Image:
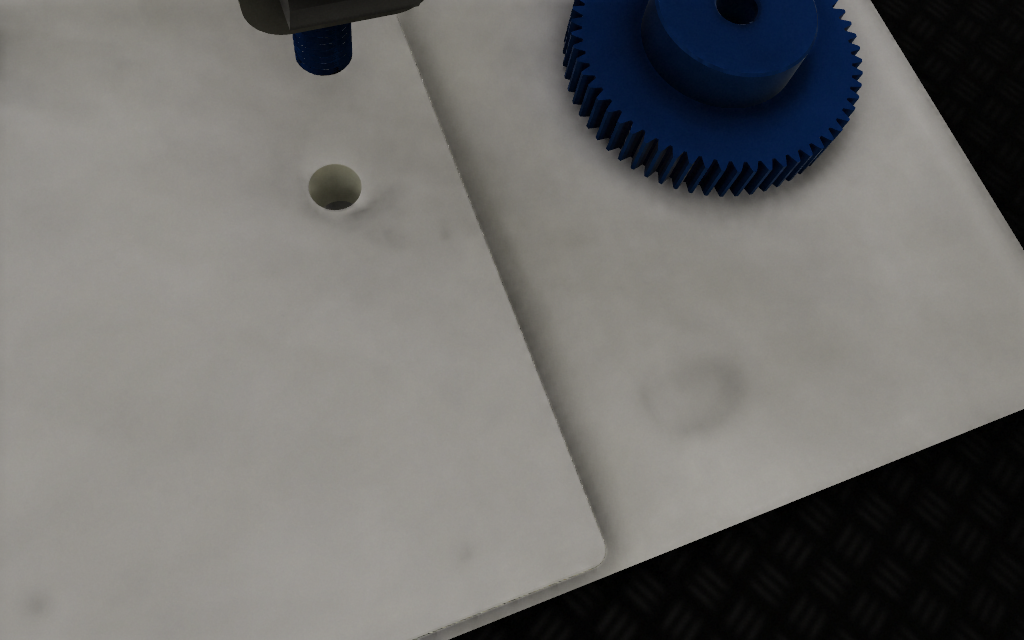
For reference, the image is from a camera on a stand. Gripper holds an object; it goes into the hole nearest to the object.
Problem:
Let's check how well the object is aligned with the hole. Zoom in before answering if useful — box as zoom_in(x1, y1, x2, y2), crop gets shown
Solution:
zoom_in(230, 0, 510, 280)
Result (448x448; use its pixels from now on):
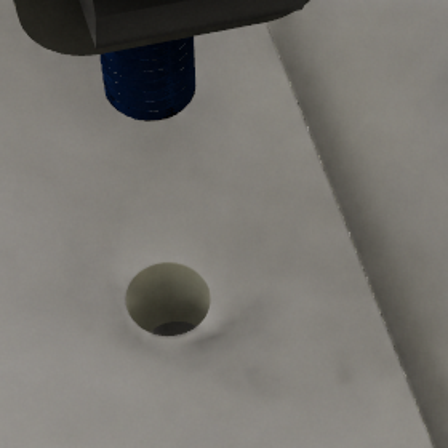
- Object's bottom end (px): [150, 85]
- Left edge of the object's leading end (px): [104, 88]
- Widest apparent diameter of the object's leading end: 92 px
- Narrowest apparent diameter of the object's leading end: 73 px
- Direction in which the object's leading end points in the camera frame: [-0.15, 0.37, 0.92]
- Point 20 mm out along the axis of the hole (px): [151, 193]
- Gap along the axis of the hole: 3.2 cm
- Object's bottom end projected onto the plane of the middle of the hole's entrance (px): [177, 273]
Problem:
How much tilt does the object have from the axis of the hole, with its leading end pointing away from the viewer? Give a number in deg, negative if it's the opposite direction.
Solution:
-1
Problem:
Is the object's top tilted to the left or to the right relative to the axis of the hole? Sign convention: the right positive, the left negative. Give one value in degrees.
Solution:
2
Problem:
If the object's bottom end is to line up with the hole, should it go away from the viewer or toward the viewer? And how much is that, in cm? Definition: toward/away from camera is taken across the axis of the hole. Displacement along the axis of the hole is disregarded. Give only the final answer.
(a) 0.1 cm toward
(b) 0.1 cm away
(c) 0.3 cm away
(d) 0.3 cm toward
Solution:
d
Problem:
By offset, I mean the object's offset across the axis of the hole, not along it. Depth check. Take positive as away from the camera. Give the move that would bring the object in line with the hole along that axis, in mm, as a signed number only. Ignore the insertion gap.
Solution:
-3
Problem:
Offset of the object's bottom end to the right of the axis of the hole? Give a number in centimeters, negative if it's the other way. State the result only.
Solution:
0.1
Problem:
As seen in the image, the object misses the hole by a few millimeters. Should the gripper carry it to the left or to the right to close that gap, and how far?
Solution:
To the left, 1 mm
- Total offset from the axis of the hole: 0.3 cm
